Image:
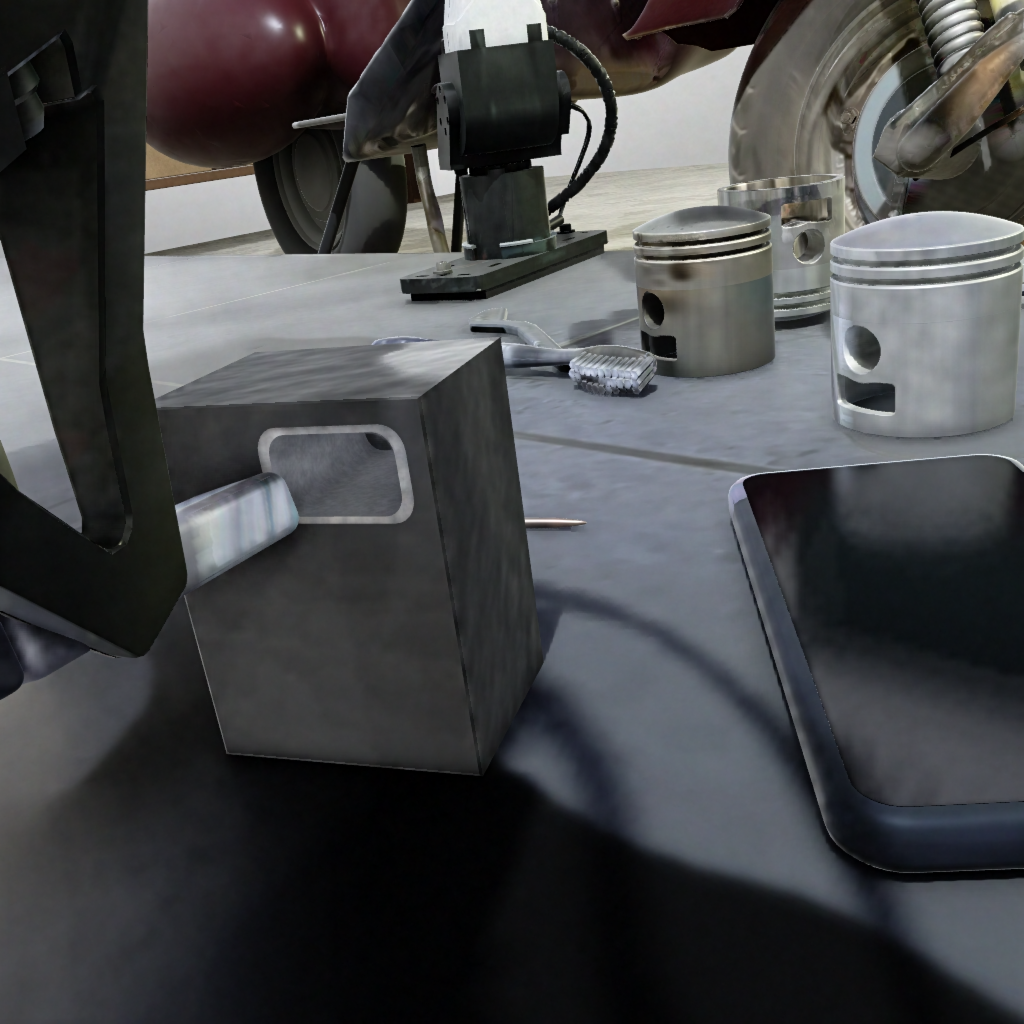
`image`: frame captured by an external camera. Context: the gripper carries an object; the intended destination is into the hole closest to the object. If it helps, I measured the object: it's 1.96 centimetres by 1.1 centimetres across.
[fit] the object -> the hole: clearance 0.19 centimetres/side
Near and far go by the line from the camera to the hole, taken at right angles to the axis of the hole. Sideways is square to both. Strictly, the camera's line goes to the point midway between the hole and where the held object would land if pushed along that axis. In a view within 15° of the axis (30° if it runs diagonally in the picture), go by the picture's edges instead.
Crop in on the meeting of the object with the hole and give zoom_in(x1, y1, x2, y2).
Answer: zoom_in(0, 330, 550, 880)
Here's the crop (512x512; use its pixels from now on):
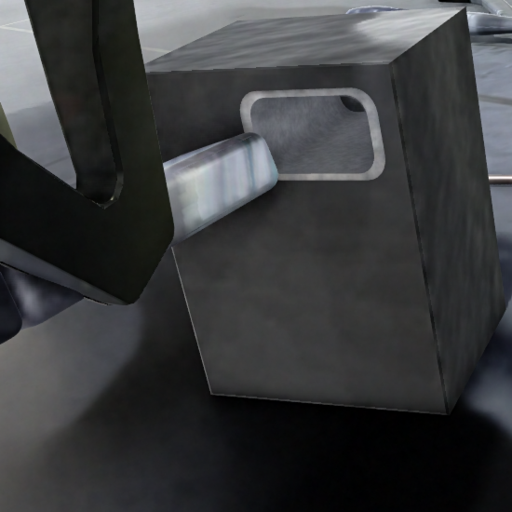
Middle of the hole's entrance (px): [311, 135]
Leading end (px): [234, 167]
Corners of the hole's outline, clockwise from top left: [246, 98], [363, 94], [377, 173], [263, 173]
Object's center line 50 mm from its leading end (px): [34, 269]
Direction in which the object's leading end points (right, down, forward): [0.31, -0.28, 0.91]
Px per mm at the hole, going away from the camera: 4.6
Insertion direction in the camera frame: [0.30, -0.38, 0.88]
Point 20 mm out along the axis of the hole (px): [255, 179]
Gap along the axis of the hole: 0.4 cm
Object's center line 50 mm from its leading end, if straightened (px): [42, 305]
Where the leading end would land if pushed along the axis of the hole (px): [244, 160]
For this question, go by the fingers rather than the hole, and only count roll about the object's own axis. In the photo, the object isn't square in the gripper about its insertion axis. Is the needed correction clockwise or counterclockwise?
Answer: Clockwise
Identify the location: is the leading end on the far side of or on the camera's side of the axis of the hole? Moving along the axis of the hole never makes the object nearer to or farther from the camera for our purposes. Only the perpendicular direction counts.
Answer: Far side
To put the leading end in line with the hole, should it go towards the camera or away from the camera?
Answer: Towards
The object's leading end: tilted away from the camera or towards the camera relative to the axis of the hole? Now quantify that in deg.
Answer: Away, 3 degrees
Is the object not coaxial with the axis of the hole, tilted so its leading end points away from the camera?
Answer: Yes
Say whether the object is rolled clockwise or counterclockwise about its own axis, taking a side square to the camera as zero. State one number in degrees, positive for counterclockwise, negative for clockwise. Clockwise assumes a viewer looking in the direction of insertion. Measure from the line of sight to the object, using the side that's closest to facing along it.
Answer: -7
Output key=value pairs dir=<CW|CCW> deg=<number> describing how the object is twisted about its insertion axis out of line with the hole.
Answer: dir=CCW deg=15
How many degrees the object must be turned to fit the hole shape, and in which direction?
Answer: 15° clockwise
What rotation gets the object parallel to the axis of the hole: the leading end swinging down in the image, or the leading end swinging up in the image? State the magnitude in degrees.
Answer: Up, 5 degrees
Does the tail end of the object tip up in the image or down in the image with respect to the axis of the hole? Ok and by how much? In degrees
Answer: Up, 5 degrees
